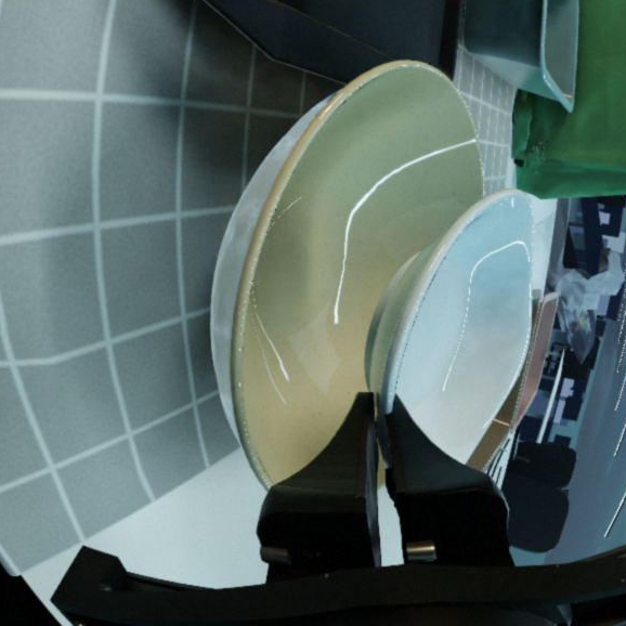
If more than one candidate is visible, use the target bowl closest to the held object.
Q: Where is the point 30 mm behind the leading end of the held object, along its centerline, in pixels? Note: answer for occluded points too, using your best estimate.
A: (478, 349)
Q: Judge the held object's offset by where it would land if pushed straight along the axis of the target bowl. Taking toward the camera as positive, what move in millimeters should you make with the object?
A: -11.9 mm
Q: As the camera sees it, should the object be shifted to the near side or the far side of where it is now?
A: the far side
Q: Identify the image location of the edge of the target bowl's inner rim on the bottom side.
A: (357, 502)
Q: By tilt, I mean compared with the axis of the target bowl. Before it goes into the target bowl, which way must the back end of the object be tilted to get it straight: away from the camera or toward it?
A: The back end must be tilted 7° away from the camera.
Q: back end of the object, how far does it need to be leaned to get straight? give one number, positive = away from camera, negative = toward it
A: +7°
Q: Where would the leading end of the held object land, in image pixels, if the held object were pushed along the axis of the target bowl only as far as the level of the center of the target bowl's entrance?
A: (396, 324)
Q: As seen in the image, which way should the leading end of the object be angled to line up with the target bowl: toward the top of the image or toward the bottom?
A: bottom
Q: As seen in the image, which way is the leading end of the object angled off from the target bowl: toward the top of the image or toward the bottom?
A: top
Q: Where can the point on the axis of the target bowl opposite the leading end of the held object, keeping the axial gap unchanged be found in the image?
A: (433, 306)
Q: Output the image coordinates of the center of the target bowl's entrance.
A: (413, 300)
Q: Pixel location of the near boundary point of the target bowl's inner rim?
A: (262, 244)
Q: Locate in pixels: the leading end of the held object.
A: (417, 330)
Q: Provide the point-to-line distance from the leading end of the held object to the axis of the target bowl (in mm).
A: 17.4 mm
